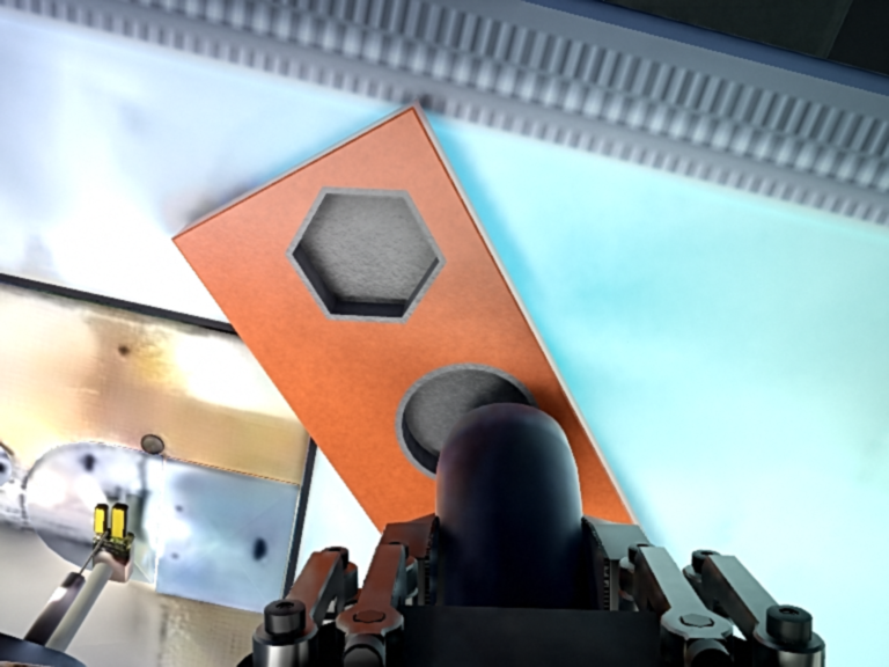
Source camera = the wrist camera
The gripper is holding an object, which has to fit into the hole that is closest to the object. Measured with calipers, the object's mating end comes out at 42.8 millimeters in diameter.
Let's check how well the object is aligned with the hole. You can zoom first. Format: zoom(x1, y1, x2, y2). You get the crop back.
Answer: zoom(330, 250, 700, 620)
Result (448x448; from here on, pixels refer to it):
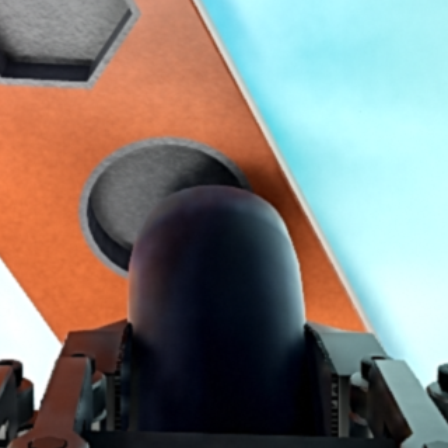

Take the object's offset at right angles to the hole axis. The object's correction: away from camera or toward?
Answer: Toward the camera.

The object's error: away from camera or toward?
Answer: Away from the camera.

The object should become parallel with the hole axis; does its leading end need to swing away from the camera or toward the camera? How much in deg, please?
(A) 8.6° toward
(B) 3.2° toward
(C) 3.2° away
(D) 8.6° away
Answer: D

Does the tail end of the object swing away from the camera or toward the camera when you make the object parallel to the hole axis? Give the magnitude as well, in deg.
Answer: 8.6° toward
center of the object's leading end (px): [211, 239]
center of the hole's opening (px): [167, 215]
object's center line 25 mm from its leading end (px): [215, 309]
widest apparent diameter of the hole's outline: 162 px
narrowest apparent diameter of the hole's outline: 136 px
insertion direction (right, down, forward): [0.04, -0.44, 0.90]
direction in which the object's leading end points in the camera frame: [0.03, -0.57, 0.82]
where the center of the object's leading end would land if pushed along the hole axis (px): [211, 233]
